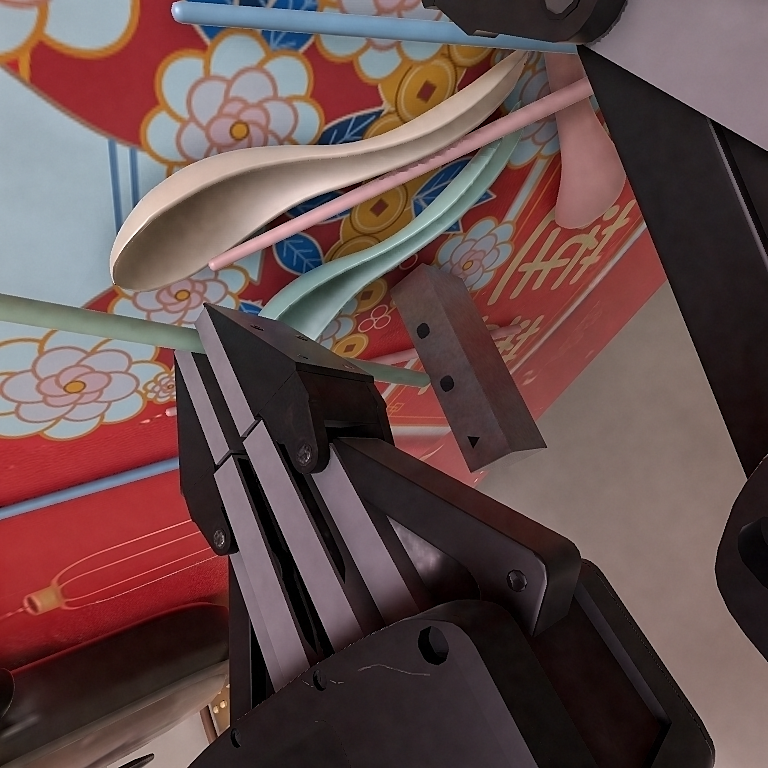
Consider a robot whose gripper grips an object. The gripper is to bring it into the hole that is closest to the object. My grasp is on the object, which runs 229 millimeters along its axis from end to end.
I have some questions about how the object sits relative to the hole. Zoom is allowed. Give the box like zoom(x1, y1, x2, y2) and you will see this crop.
zoom(370, 330, 470, 430)
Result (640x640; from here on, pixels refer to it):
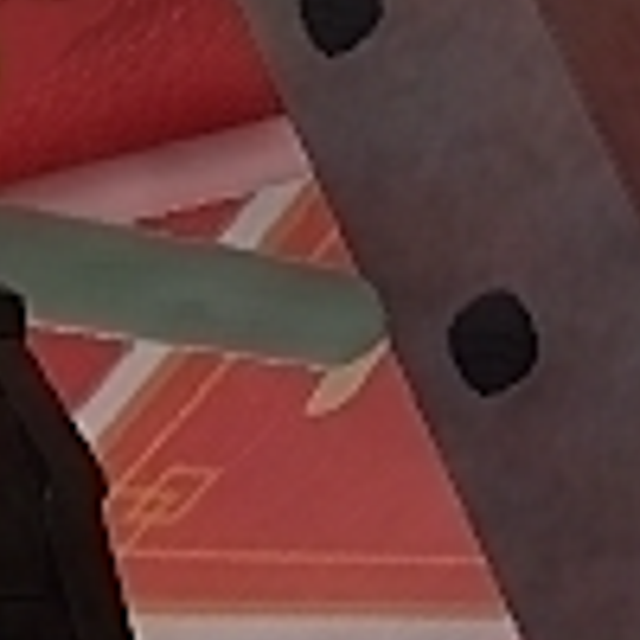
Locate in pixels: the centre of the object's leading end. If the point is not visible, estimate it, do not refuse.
(358, 323)
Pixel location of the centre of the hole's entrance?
(494, 342)
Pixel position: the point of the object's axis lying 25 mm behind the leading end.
(129, 283)
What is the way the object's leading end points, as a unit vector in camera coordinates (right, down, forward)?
[0.61, 0.09, 0.79]
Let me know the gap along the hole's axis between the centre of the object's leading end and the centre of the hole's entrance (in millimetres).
12 mm
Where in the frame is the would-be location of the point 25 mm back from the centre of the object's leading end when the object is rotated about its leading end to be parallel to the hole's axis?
(119, 303)
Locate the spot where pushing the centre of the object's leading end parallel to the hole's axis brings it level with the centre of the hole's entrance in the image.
(460, 331)
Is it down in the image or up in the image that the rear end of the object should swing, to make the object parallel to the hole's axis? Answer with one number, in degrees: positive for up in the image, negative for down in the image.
-3
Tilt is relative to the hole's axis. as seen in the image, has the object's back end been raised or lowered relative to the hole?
it's been raised.
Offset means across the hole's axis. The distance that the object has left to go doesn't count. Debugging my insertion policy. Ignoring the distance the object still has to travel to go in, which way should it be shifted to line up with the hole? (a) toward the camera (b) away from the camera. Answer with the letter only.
a
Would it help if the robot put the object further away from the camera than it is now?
No
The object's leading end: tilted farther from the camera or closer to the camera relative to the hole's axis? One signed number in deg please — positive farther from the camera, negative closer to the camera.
1
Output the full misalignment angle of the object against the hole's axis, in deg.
3°
